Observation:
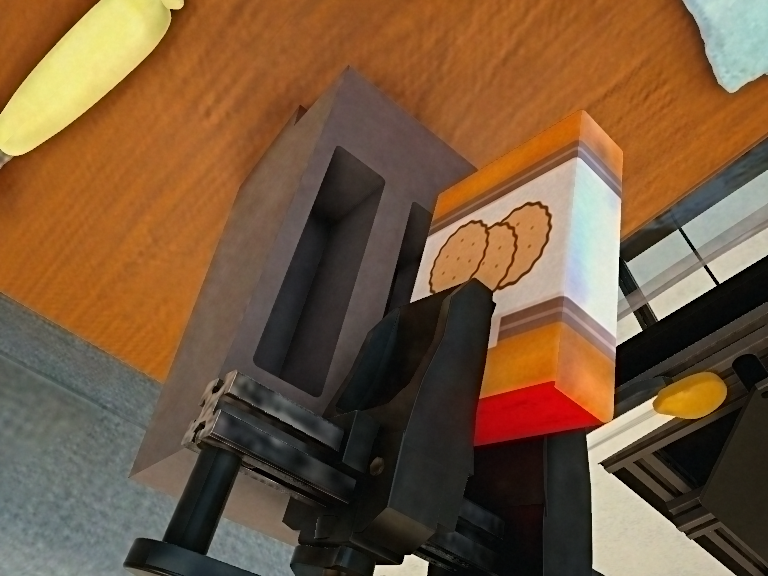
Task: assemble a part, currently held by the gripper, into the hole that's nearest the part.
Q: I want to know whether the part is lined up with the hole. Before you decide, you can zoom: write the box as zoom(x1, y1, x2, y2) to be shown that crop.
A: zoom(280, 110, 720, 550)
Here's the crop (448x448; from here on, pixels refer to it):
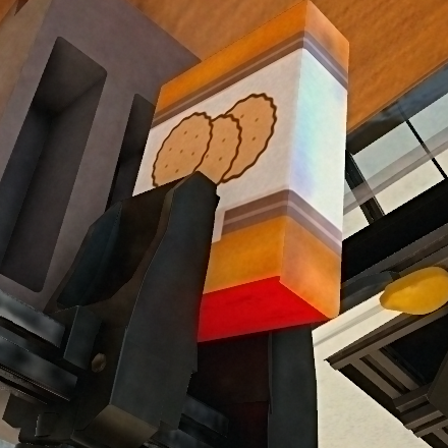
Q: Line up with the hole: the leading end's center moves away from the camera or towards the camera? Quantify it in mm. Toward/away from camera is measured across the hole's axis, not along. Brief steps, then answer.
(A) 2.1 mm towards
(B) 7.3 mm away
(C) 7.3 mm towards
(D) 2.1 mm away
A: Leading end at (156, 204), hole at (136, 205)
Gap along the axis ≈ 8.1 mm
Pushed straight in, it lands at (136, 215)
Its miss has a component of 5.5 px towards the camera
Scale that way ≈ 2.62 px/mm
Offset = 5.5 / 2.62 = 2.1 mm
Answer: D
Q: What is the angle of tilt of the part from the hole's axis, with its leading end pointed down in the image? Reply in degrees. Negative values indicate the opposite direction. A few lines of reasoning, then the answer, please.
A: Leading end at (156, 204)
30 mm back along its center line: (251, 165)
If it were straight, that would be at (247, 156)
The difference has a component of 10.4 px down in the image
At about 4.59 px/mm, that's 10.4 / 4.59 = 2.3 mm
Its back end leans asin(2.3 / 30) = 4° that way, so its leading end points up in the image
Answer: -4
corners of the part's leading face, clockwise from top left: (160, 84), (201, 118), (152, 353), (96, 321)
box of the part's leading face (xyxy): [96, 84, 201, 353]
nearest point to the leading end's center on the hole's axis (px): (156, 193)
